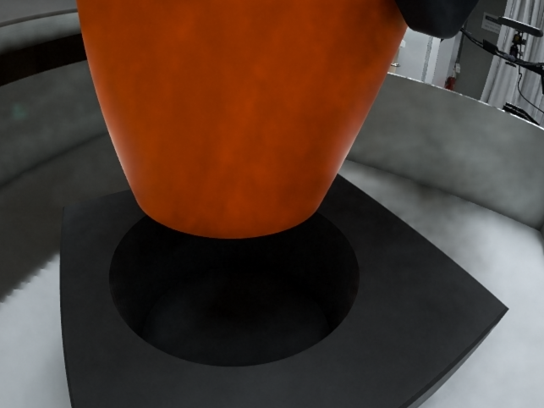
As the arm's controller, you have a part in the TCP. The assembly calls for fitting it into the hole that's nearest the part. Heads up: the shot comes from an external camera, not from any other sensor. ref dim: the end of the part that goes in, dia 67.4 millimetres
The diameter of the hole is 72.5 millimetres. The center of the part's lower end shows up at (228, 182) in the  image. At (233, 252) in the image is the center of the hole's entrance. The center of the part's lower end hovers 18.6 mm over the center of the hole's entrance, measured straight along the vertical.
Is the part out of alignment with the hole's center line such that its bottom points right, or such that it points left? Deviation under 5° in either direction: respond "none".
none
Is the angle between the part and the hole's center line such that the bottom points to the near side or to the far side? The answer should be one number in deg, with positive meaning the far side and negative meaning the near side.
1
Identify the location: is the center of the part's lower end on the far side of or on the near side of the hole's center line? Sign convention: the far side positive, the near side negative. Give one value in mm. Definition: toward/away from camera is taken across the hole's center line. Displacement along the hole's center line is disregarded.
7.5
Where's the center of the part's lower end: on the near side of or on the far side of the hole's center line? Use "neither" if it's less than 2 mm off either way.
far side
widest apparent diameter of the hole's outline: 250 px
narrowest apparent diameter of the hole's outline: 176 px
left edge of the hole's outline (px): (113, 254)
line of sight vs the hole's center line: 49°
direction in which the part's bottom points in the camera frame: [-0.14, 0.77, 0.62]
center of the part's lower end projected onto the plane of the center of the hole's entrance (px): (229, 236)
